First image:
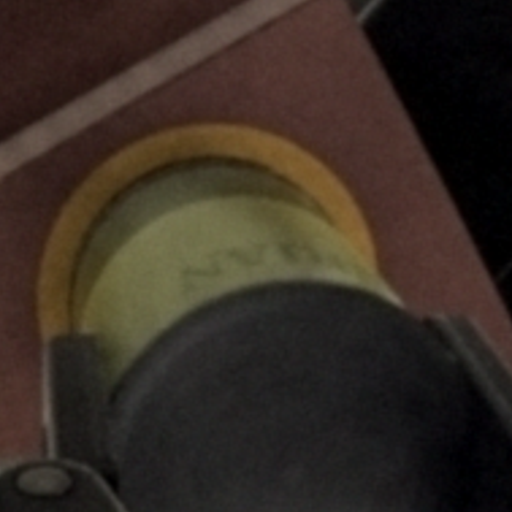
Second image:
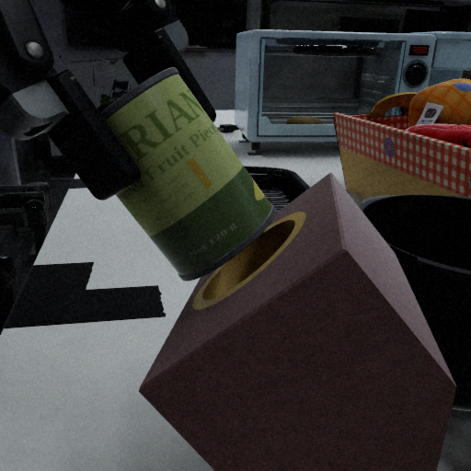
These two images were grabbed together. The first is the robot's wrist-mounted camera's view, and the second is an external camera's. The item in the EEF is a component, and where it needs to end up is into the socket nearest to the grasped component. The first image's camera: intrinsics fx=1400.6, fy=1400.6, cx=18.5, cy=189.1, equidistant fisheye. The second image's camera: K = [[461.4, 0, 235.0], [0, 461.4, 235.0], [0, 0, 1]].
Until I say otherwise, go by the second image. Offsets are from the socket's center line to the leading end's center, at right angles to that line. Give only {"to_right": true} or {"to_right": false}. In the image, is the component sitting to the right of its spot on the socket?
{"to_right": false}

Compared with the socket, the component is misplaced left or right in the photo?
Left

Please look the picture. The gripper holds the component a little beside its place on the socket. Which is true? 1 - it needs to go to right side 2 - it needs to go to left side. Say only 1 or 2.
1

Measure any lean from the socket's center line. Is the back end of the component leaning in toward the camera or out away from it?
toward

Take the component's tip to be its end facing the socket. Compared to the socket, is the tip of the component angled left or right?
Left.
